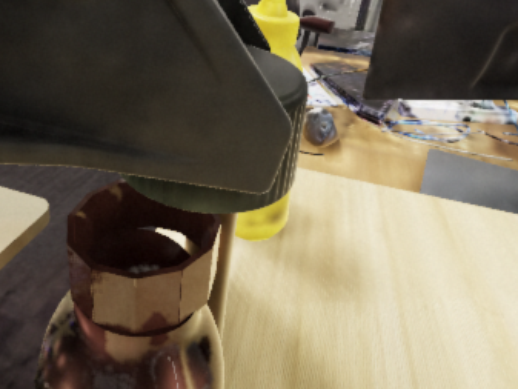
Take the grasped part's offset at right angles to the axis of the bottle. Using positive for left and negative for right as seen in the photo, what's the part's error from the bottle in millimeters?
-12.7 mm
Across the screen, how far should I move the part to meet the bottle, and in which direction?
12.7 mm to the left
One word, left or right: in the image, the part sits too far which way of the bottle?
right
